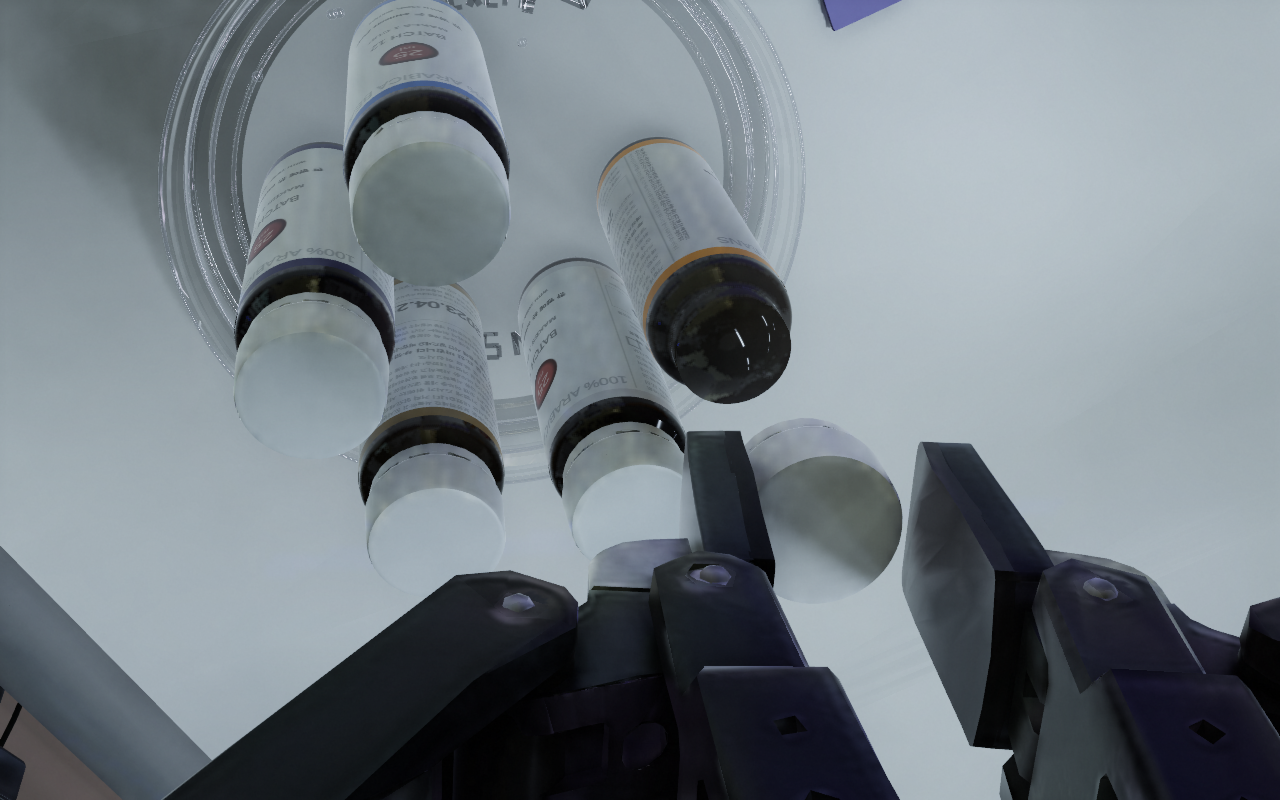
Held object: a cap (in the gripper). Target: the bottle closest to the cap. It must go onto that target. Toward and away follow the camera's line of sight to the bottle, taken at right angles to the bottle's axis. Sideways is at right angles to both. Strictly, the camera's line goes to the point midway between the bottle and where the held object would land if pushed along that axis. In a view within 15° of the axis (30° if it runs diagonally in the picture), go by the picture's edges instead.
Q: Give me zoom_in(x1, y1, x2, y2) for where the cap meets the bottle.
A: zoom_in(540, 220, 950, 630)
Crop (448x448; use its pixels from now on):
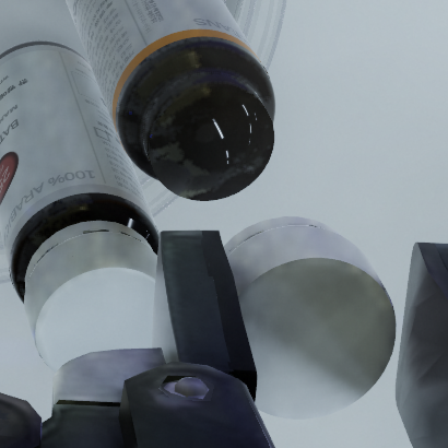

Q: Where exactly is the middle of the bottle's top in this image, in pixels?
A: [212, 145]

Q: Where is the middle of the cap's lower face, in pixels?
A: [282, 292]

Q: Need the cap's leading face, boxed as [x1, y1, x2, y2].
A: [200, 215, 363, 366]

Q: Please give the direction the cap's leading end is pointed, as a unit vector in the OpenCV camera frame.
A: [-0.11, -0.35, 0.93]

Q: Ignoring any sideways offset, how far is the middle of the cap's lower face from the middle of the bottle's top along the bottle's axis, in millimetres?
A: 32.4 mm

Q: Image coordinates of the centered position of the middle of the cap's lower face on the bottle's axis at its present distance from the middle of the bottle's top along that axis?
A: [274, 268]

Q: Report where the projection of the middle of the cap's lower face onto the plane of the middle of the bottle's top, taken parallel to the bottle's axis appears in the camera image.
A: [220, 167]

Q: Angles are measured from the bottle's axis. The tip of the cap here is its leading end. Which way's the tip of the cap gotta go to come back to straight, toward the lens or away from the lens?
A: Toward

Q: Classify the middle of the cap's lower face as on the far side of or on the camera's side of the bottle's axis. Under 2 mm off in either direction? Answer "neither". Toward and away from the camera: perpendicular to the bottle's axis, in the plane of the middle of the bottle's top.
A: far side
